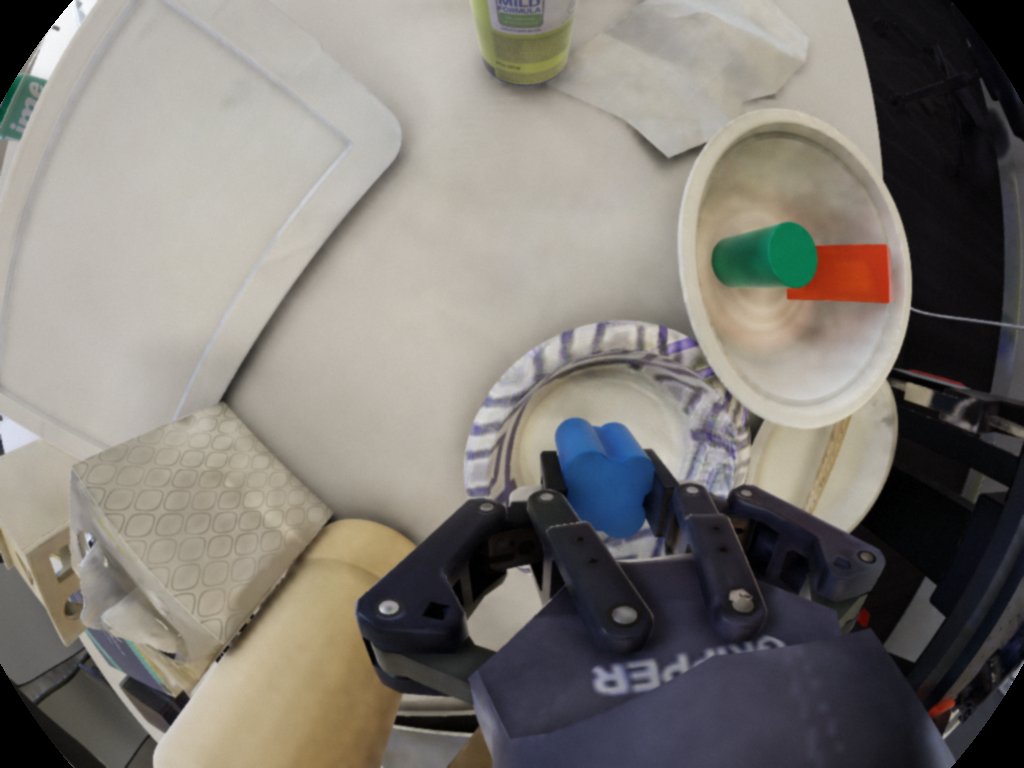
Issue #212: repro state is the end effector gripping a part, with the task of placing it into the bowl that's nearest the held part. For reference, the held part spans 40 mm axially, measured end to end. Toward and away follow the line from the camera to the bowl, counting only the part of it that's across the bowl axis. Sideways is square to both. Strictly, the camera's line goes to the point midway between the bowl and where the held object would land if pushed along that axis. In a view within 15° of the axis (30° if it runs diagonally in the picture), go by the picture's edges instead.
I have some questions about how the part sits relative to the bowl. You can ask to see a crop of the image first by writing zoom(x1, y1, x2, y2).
zoom(260, 80, 860, 680)
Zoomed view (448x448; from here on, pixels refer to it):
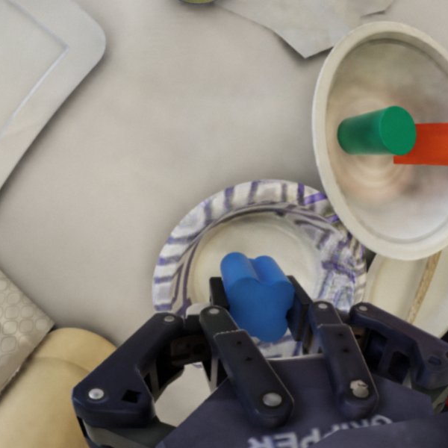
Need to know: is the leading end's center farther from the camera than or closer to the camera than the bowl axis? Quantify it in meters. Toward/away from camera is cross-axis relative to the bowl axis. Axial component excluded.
closer, 0.0196 m
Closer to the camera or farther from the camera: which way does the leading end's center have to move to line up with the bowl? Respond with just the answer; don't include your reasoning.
farther
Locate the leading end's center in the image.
(246,281)
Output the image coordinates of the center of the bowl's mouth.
(268,299)
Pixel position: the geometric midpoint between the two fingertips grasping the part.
(250,291)
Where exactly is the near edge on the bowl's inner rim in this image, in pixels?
(230,211)
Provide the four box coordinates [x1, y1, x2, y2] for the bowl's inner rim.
[171, 202, 354, 374]
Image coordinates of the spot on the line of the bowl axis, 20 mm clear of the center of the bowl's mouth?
(275,314)
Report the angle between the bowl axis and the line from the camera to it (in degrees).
29.3 degrees
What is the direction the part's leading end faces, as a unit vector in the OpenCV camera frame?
[0.02, -0.22, 0.98]
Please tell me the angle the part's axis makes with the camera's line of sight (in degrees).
25.1 degrees
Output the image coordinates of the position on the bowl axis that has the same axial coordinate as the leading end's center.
(269,300)
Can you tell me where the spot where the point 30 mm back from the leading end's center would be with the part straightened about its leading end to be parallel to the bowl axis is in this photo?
(254,302)
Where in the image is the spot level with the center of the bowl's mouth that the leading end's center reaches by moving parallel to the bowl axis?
(246,280)
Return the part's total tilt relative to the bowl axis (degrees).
1.1 degrees
